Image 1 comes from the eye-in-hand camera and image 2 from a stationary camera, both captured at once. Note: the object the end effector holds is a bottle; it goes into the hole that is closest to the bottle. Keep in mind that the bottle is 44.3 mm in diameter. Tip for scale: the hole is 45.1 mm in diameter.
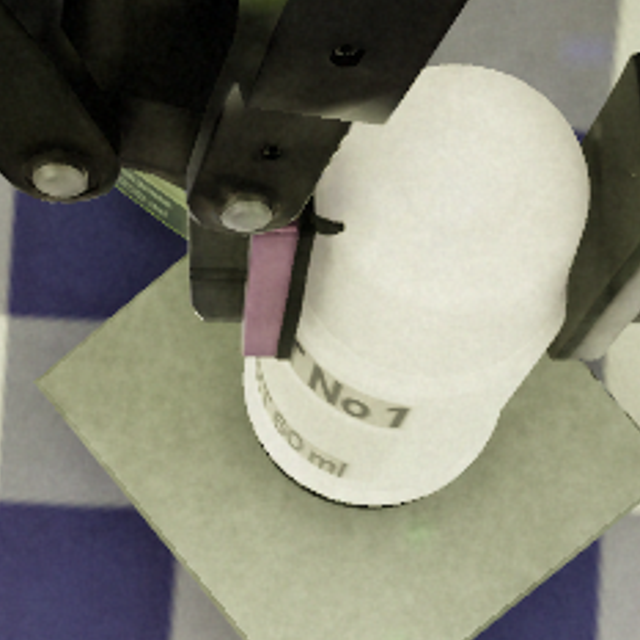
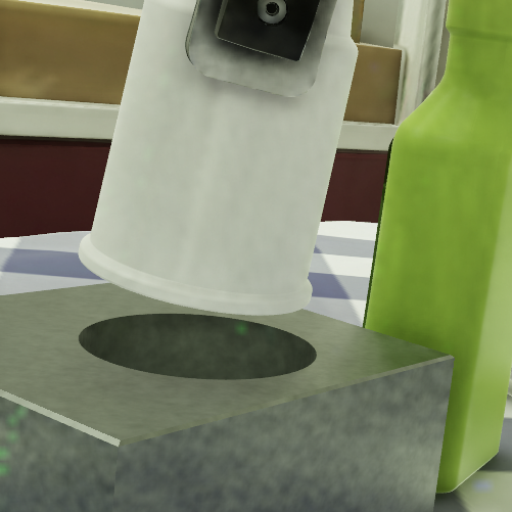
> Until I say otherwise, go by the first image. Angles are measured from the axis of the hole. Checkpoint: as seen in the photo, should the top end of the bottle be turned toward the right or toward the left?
left

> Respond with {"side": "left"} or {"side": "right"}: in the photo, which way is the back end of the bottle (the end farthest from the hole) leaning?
{"side": "right"}

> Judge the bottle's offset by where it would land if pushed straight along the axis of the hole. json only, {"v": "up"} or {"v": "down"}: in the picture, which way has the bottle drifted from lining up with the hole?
{"v": "down"}

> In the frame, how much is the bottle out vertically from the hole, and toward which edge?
2 mm, toward the bottom edge

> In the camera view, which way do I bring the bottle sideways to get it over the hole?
To the right

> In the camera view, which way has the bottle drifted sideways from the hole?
To the left

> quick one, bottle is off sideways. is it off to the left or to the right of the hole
to the left

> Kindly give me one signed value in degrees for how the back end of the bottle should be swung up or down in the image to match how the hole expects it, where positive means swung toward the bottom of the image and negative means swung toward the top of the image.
+6°

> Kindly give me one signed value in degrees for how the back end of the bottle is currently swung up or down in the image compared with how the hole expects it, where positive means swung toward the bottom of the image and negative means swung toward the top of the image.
-6°
